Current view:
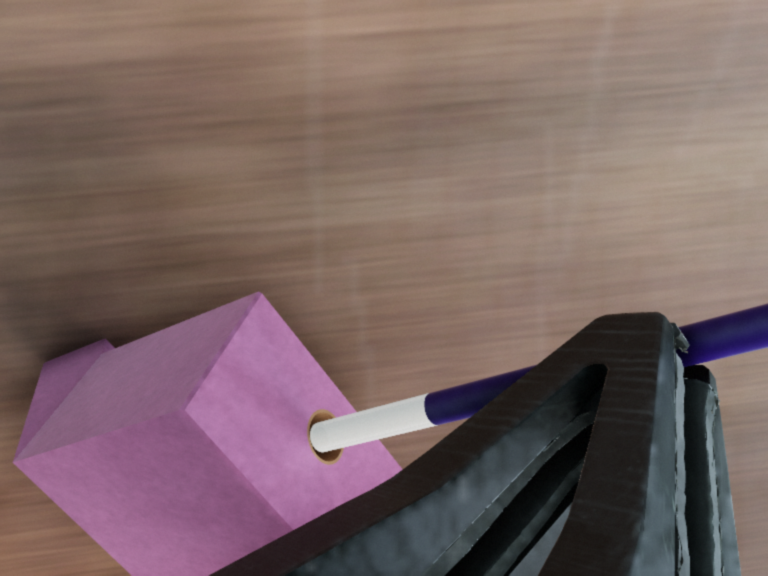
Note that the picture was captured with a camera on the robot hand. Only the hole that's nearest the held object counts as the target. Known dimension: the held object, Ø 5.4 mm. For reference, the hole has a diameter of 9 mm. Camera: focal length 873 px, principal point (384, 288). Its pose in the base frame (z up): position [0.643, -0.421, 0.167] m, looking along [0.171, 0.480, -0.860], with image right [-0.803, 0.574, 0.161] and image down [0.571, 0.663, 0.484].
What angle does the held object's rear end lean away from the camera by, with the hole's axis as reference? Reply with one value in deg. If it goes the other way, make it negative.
-3.0

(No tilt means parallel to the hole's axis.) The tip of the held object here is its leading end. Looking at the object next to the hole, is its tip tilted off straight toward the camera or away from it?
Its tip is tilted off away from the camera.

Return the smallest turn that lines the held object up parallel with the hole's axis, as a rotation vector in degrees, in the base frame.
[-1, -2, -2]

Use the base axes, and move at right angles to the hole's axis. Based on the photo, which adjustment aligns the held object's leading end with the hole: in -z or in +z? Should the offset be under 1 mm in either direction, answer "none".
-z

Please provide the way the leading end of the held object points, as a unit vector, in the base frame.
[0.87, 0.03, -0.49]

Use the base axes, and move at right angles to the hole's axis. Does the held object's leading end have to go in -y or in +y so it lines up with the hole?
+y

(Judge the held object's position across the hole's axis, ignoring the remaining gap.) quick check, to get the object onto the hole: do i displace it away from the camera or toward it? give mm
away from the camera, 3 mm

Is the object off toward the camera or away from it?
toward
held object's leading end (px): (320, 437)
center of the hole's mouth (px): (326, 436)
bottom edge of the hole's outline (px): (331, 461)
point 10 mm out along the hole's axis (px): (368, 425)
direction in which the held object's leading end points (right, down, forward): [-0.76, 0.28, 0.59]
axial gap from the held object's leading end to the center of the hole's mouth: 1 mm
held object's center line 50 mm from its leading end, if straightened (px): (570, 373)
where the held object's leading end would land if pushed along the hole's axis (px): (317, 438)
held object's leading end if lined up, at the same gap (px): (329, 435)
